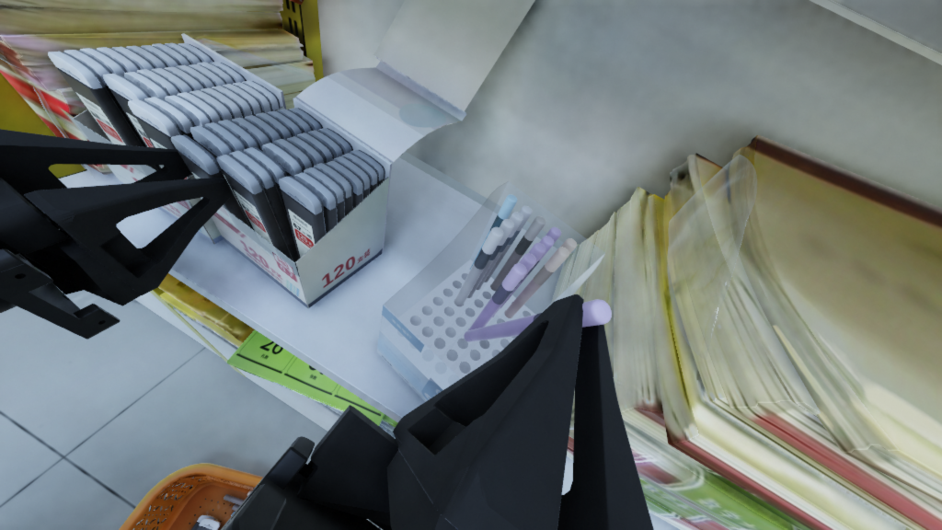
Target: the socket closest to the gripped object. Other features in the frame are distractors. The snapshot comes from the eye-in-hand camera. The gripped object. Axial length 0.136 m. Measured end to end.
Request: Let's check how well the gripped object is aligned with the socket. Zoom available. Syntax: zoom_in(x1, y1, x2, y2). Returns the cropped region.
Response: zoom_in(440, 270, 540, 370)
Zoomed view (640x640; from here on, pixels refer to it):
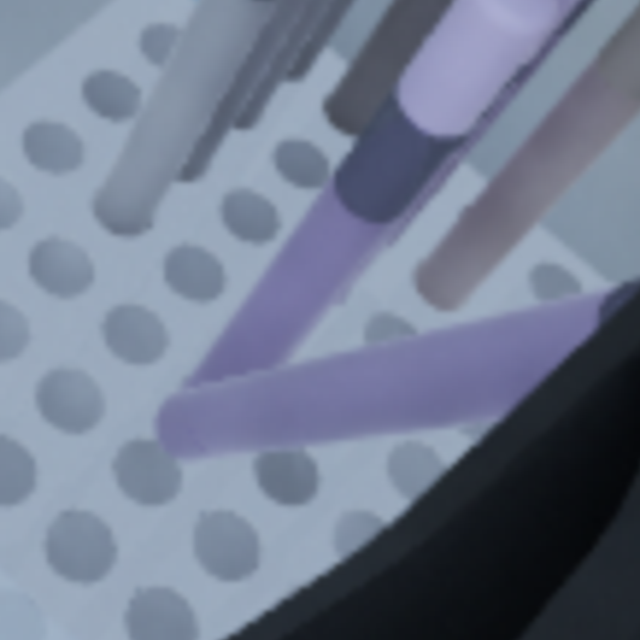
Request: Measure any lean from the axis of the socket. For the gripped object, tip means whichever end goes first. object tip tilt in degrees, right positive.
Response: -4
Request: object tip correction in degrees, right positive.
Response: 4
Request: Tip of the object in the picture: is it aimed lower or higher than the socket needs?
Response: higher
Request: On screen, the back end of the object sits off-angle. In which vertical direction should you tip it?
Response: Up
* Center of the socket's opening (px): [148, 470]
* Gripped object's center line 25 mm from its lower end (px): [261, 412]
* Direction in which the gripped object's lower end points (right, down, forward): [-0.35, 0.30, 0.89]
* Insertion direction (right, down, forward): [-0.30, 0.60, 0.74]
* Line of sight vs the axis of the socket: 28 degrees
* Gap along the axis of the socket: 0.0148 m
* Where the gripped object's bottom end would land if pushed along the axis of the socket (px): [149, 472]
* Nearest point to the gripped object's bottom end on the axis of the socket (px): [182, 424]
